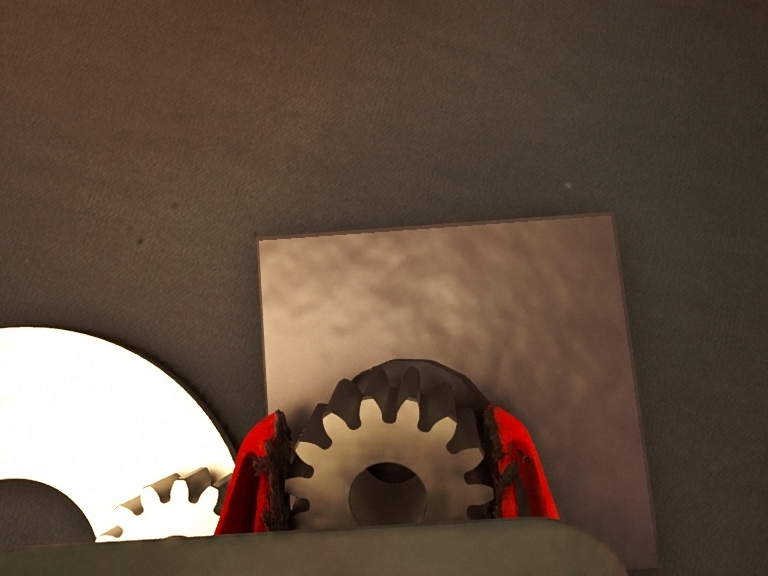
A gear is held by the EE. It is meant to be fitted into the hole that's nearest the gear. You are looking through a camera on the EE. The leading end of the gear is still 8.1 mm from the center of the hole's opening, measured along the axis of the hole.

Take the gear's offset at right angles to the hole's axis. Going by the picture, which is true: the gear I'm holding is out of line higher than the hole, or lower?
higher
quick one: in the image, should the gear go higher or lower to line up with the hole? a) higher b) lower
b
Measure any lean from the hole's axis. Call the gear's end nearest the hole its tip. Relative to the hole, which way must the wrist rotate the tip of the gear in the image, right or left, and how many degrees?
Left, 5.1 degrees
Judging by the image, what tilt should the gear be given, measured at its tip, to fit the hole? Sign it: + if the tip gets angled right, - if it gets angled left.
-5.1°
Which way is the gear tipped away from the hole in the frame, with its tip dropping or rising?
rising
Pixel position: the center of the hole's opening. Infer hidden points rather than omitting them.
(411, 452)
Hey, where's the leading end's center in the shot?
(393, 452)
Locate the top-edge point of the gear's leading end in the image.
(392, 364)
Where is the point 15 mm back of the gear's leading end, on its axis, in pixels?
(390, 478)
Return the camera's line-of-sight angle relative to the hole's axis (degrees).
6.9 deg
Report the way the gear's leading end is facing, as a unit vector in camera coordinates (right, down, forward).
[0.06, -0.13, 0.99]
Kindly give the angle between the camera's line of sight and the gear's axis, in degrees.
21.3 deg
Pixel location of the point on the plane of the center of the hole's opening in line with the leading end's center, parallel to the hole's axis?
(392, 448)
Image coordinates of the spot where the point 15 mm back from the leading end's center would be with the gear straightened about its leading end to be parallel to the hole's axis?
(396, 459)
